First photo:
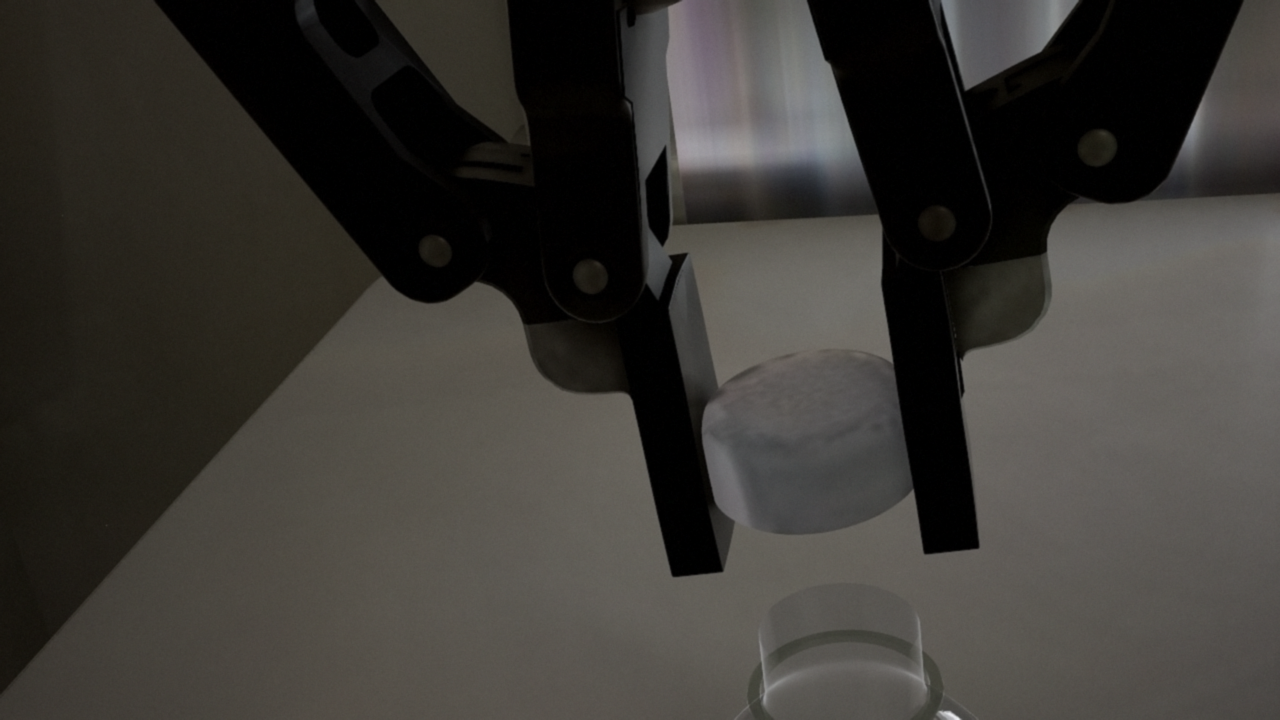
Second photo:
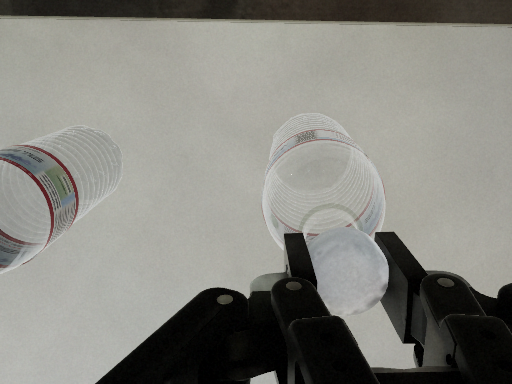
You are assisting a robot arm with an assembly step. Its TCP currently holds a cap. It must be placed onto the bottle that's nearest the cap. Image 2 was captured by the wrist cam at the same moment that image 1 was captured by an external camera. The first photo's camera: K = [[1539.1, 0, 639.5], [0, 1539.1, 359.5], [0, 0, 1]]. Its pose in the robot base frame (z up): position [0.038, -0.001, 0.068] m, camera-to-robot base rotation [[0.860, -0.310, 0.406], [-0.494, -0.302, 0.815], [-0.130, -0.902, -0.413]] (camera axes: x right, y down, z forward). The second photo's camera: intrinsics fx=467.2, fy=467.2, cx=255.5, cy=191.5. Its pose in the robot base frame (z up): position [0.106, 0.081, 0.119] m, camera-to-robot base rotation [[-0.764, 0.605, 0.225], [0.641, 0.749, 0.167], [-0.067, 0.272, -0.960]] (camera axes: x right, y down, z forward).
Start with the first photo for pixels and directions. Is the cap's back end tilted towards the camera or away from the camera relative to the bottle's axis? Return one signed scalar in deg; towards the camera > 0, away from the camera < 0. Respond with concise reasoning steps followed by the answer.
If it were straight, the cap would be seen about 61° from end-on
It's seen about 58° from end-on
Its back end leans 61 - 58 = 3° towards the camera, so its leading end points away from the camera
=> 3

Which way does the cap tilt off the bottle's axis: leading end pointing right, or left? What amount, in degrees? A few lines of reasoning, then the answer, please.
Leading end at (818, 473)
10 mm back along its center line: (805, 407)
If it were straight, that would be at (812, 405)
The difference has a component of 7.3 px left
At about 7.86 px/mm, that's 7.3 / 7.86 = 0.9 mm
Its back end leans asin(0.9 / 10) = 5° that way, so its leading end points right
=> 5° right

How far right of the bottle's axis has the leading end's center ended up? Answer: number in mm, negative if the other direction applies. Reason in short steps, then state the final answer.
Leading end at (818, 473), bottle at (838, 627)
Gap along the axis ≈ 26.2 mm
Pushed straight on, it lands at (834, 638)
Its miss has a component of 5.5 px left
Scale that way ≈ 7.27 px/mm
Offset = 5.5 / 7.27 = 0.8 mm
=> -0.8

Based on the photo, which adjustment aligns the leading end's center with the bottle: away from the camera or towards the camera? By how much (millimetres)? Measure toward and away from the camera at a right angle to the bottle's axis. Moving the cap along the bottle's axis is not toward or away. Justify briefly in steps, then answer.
The first photo: leading end at (818, 473), bottle at (838, 627)
The second photo: leading end at (341, 265), bottle at (332, 244)
Let g be the gap along the axis, d the offset away from the first photo's camera, and s the offset to the right in the first photo
s ≈ -0.8 mm
In the first photo it looks 20.0 mm out along the axis: 0.82 g + 0.57 d = 20.0
In the second photo it looks 7.9 mm out along the axis: 0.39 g + 0.91 d - 0.13 s = 7.9
Solving: g = 26.3 mm, d = -2.7 mm
=> 2.7 mm away
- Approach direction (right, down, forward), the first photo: [0.13, 0.90, 0.41]
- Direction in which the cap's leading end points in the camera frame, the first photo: [0.22, 0.87, 0.45]
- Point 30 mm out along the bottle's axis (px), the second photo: (340, 277)
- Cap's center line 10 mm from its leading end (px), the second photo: (347, 277)
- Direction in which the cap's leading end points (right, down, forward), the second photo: [-0.02, -0.21, 0.98]
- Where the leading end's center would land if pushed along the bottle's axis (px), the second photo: (334, 238)

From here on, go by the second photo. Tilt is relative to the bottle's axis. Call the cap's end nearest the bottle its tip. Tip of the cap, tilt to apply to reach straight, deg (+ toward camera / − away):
2°

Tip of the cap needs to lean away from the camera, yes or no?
No
